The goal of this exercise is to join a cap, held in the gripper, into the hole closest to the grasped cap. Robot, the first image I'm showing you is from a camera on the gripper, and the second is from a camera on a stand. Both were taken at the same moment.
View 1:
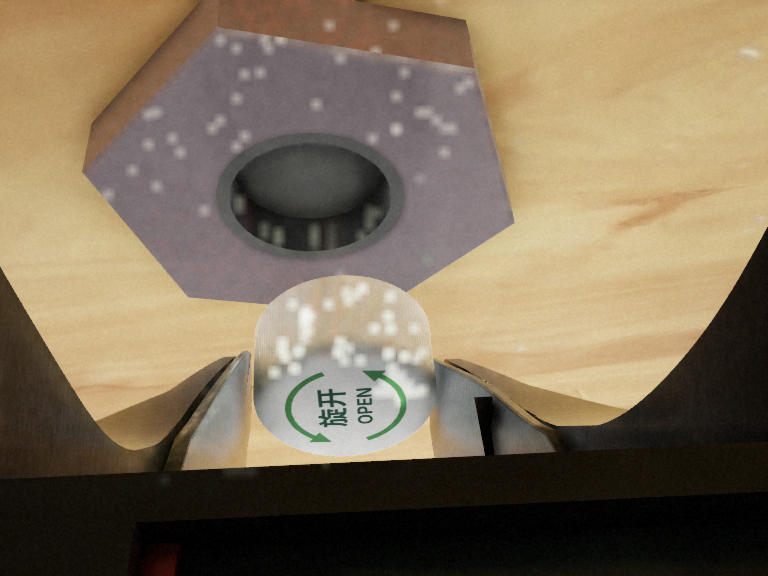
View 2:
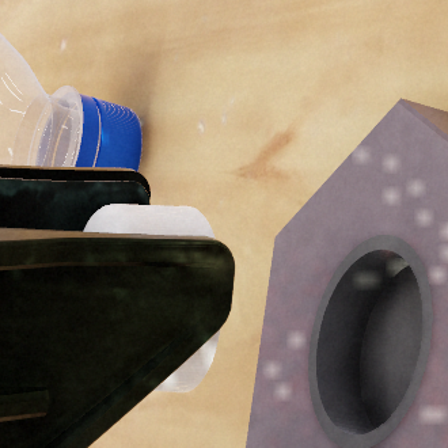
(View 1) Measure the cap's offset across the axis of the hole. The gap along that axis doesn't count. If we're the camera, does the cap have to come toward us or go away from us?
away from us

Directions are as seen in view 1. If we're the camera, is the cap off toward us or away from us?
toward us

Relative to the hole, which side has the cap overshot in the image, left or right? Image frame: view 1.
Right

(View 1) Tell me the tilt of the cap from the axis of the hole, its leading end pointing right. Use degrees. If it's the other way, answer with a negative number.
0

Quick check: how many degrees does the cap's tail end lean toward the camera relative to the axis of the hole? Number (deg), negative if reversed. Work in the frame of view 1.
10

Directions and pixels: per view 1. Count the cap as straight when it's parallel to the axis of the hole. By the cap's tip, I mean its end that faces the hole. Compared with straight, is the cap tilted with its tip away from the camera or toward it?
It's tilted with its tip away from the camera.
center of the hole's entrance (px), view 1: [310, 201]
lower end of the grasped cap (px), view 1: [342, 338]
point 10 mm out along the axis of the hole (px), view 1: [311, 240]
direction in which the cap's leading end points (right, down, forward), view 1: [-0.07, -0.70, 0.71]
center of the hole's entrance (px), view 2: [366, 341]
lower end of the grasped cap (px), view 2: [184, 298]
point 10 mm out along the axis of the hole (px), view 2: [316, 330]
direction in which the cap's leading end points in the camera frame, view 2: [0.94, 0.06, 0.35]
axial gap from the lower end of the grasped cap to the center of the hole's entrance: 32.4 mm
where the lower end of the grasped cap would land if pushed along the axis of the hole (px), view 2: [351, 335]
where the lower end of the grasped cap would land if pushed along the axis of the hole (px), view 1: [337, 198]
